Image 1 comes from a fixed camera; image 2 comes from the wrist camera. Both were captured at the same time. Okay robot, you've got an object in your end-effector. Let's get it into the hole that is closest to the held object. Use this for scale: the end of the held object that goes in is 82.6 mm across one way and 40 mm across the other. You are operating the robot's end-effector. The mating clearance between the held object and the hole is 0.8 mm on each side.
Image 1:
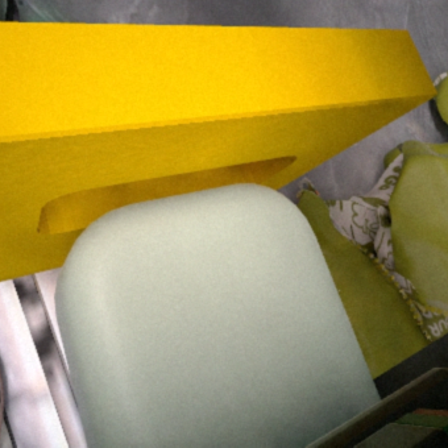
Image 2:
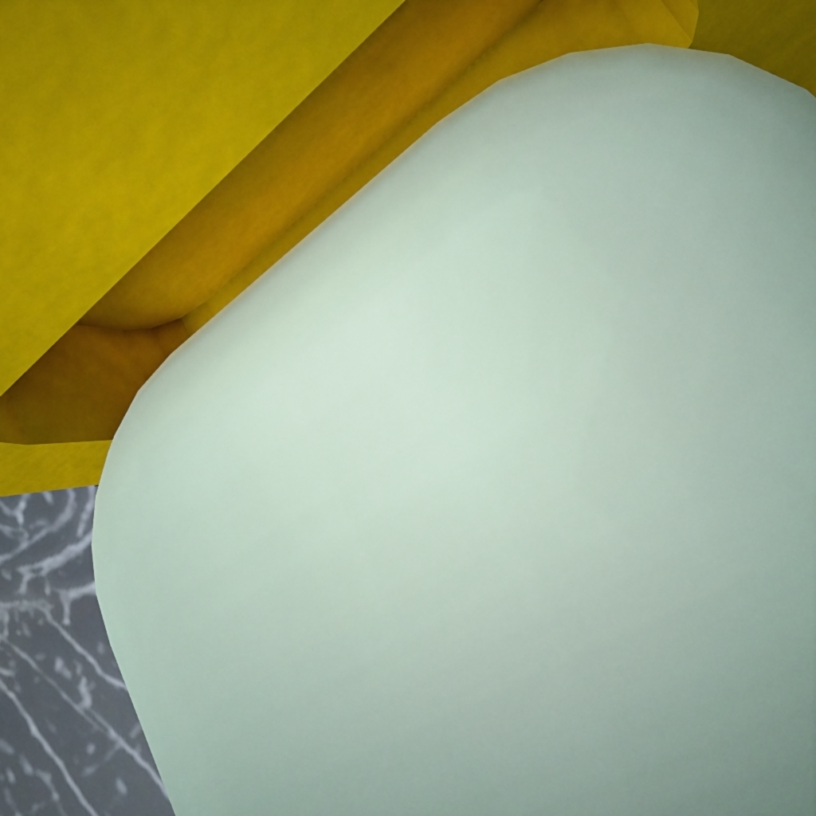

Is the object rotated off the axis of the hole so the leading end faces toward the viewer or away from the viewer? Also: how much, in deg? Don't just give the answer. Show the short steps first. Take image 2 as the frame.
If it were straight, the object would be seen about 66° from end-on
It's seen about 64° from end-on
Its rear end leans 66 - 64 = 2° toward the viewer, so its leading end points away from the viewer
=> away, 2 deg

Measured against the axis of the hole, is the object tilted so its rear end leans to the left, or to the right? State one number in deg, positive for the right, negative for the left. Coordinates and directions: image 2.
-1

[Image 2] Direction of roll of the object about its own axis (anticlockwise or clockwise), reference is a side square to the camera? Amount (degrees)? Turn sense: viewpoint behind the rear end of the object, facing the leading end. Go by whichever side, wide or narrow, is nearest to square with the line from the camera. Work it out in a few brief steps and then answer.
Across its leading end, its midline runs from (219, 388) to (558, 116)
Square to the camera, that would run from (175, 377) to (568, 156)
So it's rolled about 21° anticlockwise
=> anticlockwise, 21 deg

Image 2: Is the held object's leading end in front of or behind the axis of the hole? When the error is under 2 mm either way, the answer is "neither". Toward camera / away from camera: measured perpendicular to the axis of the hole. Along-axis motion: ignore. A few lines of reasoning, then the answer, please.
Image 2: leading end at (369, 268), hole at (337, 245)
Image 1: leading end at (169, 206), hole at (172, 195)
Let g be the gap along the axis, d the offset away from image 2's camera, and s the offset to the right in image 2
s ≈ 1.8 mm
In image 2 it looks 4.0 mm out along the axis: 0.89 g + 0.45 d - 0.01 s = 4.0
In image 1 it looks -1.9 mm across the axis (right is positive): -0.73 d + 0.68 s = -1.9
Solving: g = 2.4 mm, d = 4.3 mm
=> behind

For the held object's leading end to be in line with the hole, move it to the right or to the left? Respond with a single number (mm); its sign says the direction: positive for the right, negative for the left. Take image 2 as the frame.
-1.8

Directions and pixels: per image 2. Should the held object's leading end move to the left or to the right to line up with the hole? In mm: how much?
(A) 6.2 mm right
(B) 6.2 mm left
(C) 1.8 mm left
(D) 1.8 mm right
C
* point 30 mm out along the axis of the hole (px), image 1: (200, 284)
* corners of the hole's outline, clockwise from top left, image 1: (43, 196), (309, 152), (244, 194), (35, 238)
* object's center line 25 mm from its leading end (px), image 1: (192, 277)
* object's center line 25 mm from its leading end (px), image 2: (474, 458)
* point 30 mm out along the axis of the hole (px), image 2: (471, 486)
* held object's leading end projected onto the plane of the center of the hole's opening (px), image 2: (359, 252)
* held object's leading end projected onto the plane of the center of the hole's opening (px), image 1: (167, 199)

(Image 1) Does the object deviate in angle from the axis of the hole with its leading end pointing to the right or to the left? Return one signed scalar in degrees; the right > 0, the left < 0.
-1

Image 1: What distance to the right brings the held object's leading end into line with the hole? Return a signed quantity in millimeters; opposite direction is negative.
+1.9

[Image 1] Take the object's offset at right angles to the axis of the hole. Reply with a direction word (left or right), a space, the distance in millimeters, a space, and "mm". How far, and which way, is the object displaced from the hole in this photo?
left 1.9 mm

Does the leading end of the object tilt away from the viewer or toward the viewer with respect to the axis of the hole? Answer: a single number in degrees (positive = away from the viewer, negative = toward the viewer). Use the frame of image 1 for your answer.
+1

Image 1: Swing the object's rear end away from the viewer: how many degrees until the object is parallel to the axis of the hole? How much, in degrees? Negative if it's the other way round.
+1
